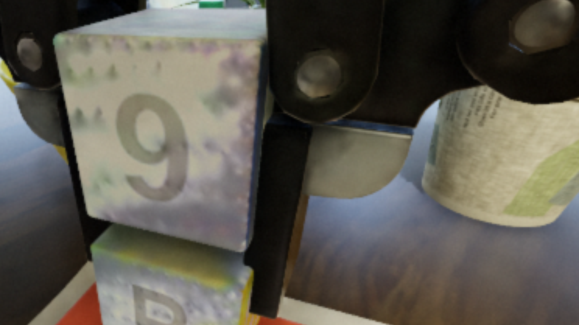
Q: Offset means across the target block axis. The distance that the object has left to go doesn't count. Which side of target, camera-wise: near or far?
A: Far.
